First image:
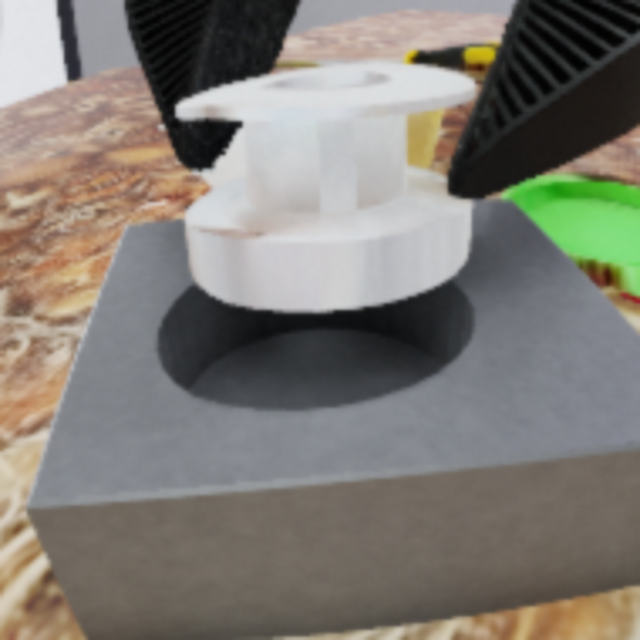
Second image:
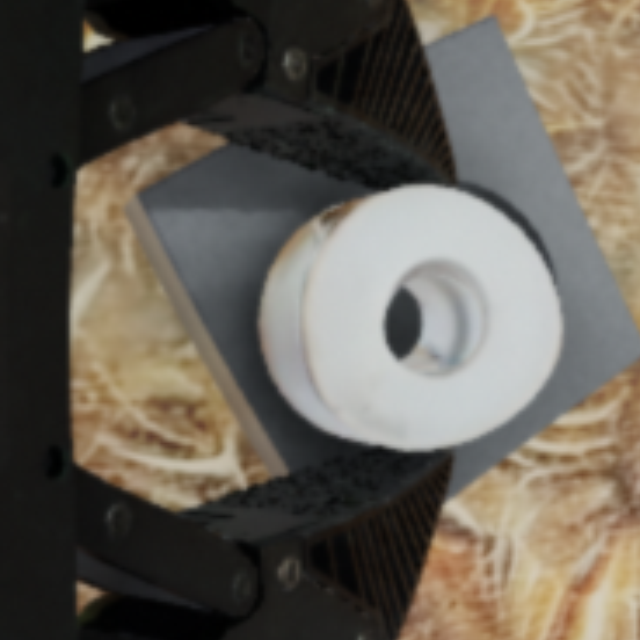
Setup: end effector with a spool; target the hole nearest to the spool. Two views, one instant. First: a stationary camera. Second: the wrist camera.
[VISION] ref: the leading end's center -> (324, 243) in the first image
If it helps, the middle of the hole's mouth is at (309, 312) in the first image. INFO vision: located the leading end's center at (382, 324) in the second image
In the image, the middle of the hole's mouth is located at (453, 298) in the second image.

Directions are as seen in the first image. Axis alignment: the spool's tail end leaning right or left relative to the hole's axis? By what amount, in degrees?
0°
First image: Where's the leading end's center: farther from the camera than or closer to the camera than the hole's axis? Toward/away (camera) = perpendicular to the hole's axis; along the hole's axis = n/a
Farther
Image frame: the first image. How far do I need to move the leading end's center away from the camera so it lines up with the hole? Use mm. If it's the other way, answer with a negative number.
-19.3
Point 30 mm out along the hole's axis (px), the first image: (301, 133)
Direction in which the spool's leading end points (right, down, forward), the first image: [0.03, 0.79, 0.61]
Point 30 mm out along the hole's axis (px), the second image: (515, 296)
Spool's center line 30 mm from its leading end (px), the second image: (436, 324)
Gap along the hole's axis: 4.0 mm
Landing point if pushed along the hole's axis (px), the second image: (376, 323)
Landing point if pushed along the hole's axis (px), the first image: (325, 263)
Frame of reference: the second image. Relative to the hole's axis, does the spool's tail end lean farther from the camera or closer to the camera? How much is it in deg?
0°
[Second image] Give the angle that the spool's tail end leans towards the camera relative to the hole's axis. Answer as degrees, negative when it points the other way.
0
